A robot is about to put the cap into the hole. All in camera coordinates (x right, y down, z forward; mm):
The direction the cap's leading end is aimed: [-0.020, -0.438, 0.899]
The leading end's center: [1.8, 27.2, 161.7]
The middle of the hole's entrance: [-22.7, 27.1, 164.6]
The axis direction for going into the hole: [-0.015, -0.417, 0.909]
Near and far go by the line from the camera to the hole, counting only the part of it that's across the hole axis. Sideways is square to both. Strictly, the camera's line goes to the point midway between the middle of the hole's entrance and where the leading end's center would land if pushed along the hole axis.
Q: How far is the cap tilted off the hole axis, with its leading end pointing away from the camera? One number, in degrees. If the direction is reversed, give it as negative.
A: -1.3
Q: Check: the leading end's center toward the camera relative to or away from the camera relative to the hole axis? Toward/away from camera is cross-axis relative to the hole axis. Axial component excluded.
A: toward
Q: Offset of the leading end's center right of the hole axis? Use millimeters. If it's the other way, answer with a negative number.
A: 24.2
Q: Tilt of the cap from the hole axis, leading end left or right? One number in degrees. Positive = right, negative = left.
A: -0.4
